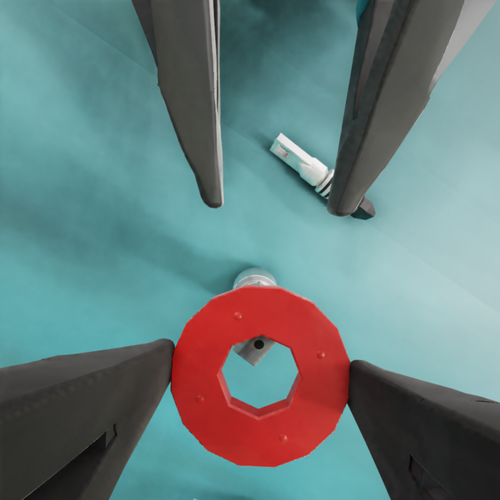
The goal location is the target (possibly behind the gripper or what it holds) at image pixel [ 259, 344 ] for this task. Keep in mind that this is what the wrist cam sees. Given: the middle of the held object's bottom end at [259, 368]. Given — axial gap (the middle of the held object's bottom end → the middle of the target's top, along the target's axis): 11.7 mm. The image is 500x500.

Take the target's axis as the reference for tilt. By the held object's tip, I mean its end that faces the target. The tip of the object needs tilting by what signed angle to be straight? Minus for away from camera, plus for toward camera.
+10.7°
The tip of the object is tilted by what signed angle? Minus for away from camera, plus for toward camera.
-10.7°
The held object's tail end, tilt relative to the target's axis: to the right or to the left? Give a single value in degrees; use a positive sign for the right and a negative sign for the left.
-0.4
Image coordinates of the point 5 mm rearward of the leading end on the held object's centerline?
[260, 377]
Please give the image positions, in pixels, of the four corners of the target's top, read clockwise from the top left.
[263, 320], [283, 336], [254, 367], [234, 352]
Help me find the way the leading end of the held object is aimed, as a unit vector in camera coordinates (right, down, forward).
[0.01, 0.01, 1.00]
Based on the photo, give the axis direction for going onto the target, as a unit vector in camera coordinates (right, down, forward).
[0.00, -0.17, 0.98]
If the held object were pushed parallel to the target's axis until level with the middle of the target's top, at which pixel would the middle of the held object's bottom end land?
[258, 345]
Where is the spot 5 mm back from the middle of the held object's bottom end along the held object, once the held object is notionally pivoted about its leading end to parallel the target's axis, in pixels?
[260, 381]
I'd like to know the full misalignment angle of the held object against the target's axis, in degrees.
10.7
